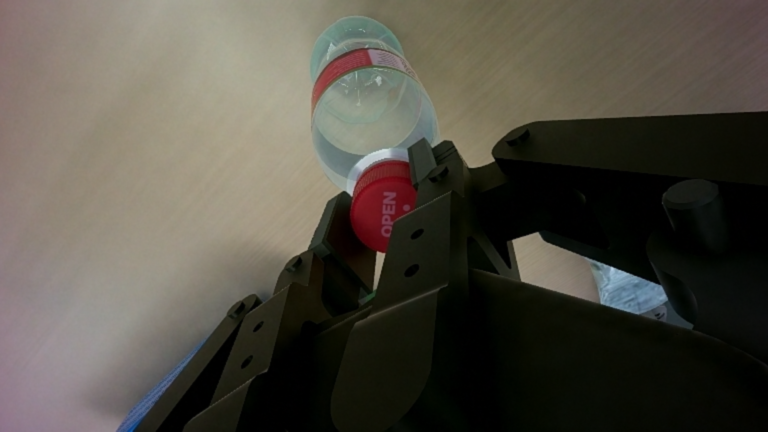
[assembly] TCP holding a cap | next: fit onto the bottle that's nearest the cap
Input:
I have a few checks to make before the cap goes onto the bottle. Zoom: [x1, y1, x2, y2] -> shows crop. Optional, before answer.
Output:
[290, 110, 460, 280]
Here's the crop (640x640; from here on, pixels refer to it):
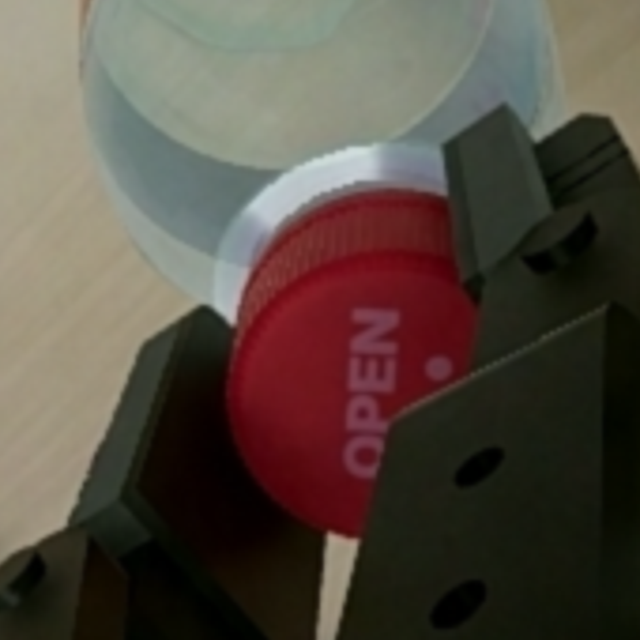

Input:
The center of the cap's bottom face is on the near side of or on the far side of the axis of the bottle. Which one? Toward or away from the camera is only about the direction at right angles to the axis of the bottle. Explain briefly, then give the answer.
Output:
Leading end at (391, 335), bottle at (374, 287)
Gap along the axis ≈ 10.1 mm
Pushed straight on, it lands at (375, 274)
Its miss has a component of 13.0 px to the near side
Scale that way ≈ 8.18 px/mm
Offset = 13.0 / 8.18 = 1.6 mm
Answer: Near side

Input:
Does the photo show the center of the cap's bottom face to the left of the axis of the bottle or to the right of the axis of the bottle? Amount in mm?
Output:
0.4 mm right

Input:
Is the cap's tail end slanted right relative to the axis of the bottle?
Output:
No

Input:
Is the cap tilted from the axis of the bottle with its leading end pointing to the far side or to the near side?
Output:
Far side

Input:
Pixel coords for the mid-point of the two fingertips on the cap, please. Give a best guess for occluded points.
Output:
(383, 332)

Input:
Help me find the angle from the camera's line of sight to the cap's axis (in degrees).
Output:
25

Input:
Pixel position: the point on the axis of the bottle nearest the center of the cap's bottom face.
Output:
(391, 349)

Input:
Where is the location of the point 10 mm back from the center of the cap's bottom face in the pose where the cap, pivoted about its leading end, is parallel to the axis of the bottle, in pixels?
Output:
(410, 404)
